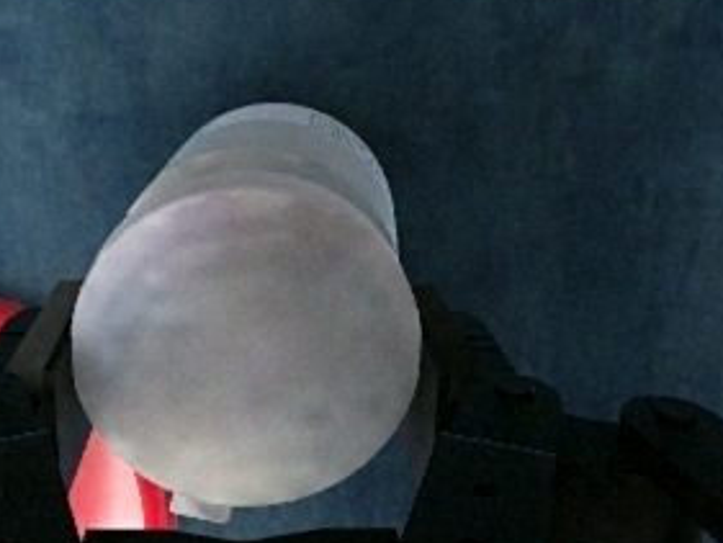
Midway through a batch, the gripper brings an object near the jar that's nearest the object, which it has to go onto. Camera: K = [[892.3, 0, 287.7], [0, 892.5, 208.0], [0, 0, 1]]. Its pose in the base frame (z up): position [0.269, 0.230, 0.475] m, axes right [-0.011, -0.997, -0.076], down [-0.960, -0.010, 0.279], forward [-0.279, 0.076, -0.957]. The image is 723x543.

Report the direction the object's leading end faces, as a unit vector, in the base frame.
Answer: [0.02, 0.11, -0.99]
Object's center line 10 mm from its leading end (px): [247, 357]
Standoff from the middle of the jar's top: 6.7 mm

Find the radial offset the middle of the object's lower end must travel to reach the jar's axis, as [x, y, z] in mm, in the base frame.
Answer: [3.7, -0.3, 0.0]

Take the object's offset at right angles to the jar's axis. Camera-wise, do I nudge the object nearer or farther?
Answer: nearer

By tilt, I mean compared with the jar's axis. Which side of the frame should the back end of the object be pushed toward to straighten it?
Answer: Left

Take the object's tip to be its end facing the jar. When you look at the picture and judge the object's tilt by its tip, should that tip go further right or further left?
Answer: The tip should go further right.
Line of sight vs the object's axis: 24.7°

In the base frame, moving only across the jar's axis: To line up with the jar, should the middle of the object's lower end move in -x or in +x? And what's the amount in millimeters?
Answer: +x, 3.7 mm

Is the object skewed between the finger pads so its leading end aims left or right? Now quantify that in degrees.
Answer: Left, 0.1°
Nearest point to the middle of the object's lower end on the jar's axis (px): [249, 306]
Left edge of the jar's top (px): [111, 248]
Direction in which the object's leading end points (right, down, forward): [-0.03, -0.29, 0.96]
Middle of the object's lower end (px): [247, 328]
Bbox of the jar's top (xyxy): [108, 145, 402, 422]
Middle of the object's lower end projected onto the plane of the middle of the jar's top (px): [252, 311]

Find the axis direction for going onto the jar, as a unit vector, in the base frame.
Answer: [0.00, 0.00, -1.00]
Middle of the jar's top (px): [253, 290]
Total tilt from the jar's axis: 6.4°
